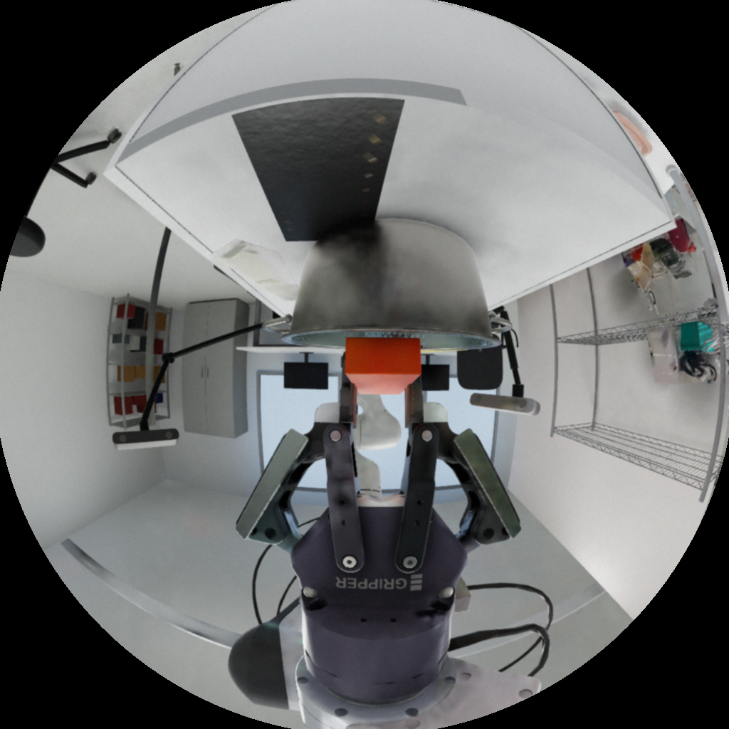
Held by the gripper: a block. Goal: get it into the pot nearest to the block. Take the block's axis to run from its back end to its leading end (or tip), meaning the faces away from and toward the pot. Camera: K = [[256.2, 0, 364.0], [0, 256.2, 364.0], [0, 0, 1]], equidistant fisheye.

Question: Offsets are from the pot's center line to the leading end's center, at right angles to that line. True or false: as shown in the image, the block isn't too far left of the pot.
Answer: False

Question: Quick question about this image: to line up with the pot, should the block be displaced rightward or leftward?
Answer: It should be displaced rightward.

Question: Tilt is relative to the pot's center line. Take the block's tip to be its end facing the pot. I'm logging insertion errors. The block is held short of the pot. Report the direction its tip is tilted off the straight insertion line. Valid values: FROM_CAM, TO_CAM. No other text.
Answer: FROM_CAM

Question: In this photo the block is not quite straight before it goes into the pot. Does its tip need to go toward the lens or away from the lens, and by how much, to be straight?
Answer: Toward the lens, 11°
